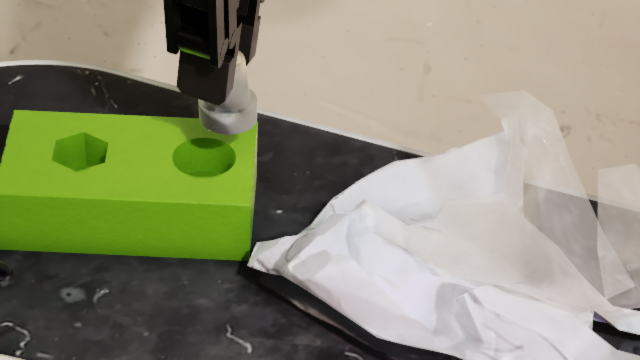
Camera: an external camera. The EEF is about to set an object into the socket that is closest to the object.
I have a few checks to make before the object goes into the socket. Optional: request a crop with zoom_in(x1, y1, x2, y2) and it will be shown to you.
zoom_in(160, 40, 340, 220)
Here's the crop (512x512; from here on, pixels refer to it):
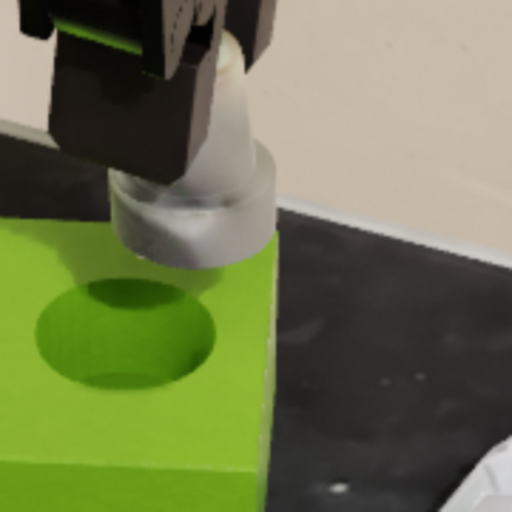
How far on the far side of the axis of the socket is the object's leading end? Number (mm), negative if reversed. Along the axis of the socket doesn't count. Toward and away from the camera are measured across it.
-4
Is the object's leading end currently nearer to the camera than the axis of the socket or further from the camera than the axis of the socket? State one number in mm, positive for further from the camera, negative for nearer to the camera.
-4
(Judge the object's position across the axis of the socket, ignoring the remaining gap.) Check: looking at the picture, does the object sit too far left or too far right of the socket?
Too far right
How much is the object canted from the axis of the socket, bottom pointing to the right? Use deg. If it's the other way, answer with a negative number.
-1
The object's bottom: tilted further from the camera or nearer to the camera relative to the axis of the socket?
Nearer
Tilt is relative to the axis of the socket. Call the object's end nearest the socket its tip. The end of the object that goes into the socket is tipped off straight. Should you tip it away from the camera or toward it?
away
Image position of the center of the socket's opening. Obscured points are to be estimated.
(125, 333)
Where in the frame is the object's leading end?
(193, 224)
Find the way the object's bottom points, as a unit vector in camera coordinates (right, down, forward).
[-0.05, 0.80, 0.60]
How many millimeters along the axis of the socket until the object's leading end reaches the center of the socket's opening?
21 mm
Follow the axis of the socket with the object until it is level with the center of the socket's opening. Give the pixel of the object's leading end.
(193, 351)
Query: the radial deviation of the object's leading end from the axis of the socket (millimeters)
9 mm
